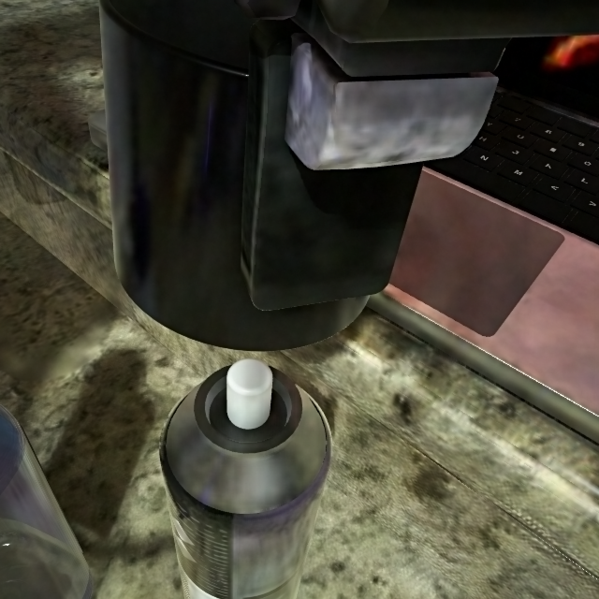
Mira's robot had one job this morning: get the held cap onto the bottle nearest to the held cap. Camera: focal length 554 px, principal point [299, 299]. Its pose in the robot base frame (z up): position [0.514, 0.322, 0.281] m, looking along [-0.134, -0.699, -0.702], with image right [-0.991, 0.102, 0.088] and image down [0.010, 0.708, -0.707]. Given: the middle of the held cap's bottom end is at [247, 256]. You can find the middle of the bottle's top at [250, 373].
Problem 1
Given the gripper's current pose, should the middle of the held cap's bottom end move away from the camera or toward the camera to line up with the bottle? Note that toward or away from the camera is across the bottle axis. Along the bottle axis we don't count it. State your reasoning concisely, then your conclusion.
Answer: Leading end at [247, 256], bottle at [250, 373]
Gap along the axis ≈ 42.1 mm
Pushed straight on, it lands at [244, 381]
Its miss has a component of 7.7 px toward the camera
Scale that way ≈ 3.13 px/mm
Offset = 7.7 / 3.13 = 2.5 mm
So: Away
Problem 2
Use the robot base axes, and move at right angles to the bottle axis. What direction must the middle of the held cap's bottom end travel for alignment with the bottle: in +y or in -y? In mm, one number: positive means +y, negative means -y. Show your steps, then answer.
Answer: Move right ≈ 1.4 mm, along [-1.00, 0.06, 0.00]
Move away from the camera ≈ 2.5 mm, along [-0.06, -1.00, 0.00]
y: 1.4 × 0.06 + 2.5 × -1.0 = -2.4 mm
So: -2.4
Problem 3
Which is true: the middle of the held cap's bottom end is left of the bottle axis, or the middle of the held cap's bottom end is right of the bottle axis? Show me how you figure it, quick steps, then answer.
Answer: Leading end at [247, 256], bottle at [250, 373]
Gap along the axis ≈ 42.1 mm
Pushed straight on, it lands at [244, 381]
Its miss has a component of 5.4 px left
Scale that way ≈ 3.89 px/mm
Offset = 5.4 / 3.89 = 1.4 mm
So: Left
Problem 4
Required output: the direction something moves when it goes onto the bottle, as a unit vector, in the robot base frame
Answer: [0.00, 0.00, -1.00]
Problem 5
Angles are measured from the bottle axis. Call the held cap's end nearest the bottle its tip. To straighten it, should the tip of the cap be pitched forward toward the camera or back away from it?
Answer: The tip should be pitched back away from the camera.
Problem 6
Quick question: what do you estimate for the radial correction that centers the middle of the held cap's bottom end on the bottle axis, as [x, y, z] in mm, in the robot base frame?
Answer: [-1.5, -2.4, 0.0]
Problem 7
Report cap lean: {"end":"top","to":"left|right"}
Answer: {"end":"top","to":"right"}
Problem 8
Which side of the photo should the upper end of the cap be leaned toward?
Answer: The left.
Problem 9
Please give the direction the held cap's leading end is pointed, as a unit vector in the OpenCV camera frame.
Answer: [-0.17, 0.73, 0.67]
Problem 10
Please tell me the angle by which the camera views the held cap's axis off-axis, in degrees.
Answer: 52°
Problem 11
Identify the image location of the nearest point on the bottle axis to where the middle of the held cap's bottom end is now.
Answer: [255, 249]
